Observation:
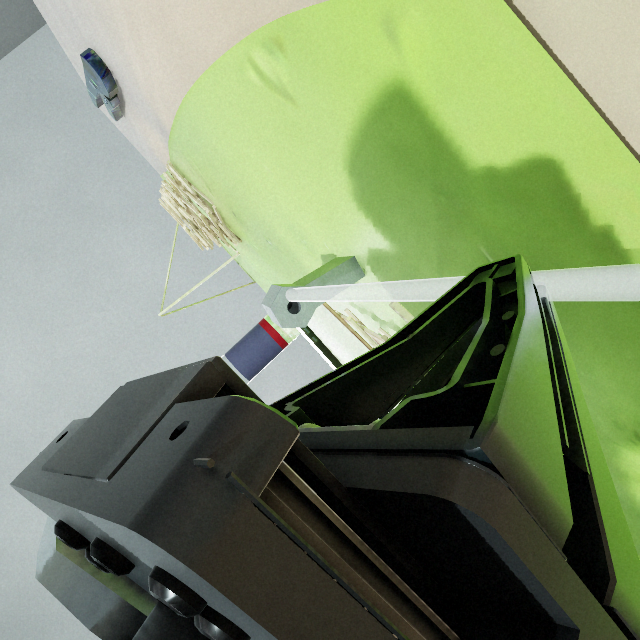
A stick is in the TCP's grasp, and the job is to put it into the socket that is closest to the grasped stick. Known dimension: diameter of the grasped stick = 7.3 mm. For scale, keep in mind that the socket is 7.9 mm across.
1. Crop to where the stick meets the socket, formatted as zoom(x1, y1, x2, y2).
zoom(240, 250, 340, 350)
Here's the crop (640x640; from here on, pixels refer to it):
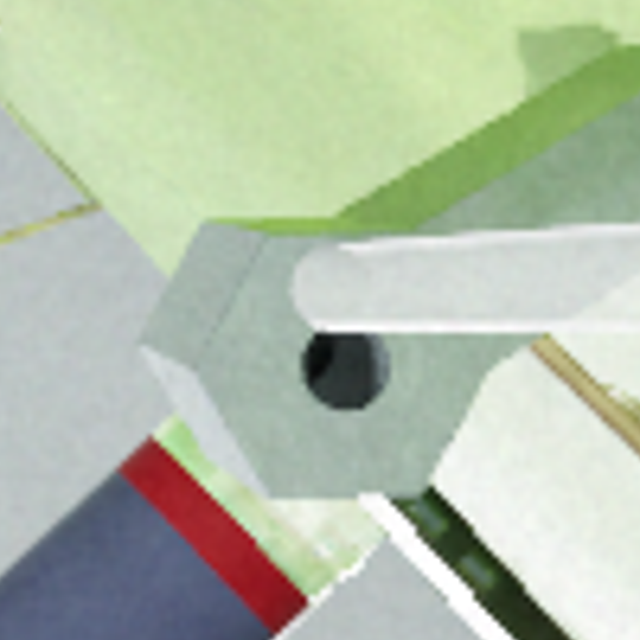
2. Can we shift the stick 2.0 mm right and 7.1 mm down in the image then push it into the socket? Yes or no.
No. Tilt the stick's tail end 10 degrees left and 3 degrees down in the image, pivoting on its leading end. Then make that move, and guide it straight in.
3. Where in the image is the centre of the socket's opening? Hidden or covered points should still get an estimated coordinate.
(346, 366)
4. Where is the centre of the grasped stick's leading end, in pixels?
(332, 287)
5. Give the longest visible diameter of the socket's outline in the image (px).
92 px
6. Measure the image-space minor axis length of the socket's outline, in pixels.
88 px
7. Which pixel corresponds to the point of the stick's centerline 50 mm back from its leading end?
(582, 278)
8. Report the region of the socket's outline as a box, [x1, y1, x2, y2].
[302, 320, 391, 410]
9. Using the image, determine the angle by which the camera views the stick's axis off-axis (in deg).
21 degrees
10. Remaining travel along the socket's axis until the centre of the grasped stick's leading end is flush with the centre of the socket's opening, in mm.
Hard to tell from nearly end-on: probably 1 to 29 mm. A side view would help.
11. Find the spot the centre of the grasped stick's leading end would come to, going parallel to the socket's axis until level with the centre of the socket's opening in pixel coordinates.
(323, 285)
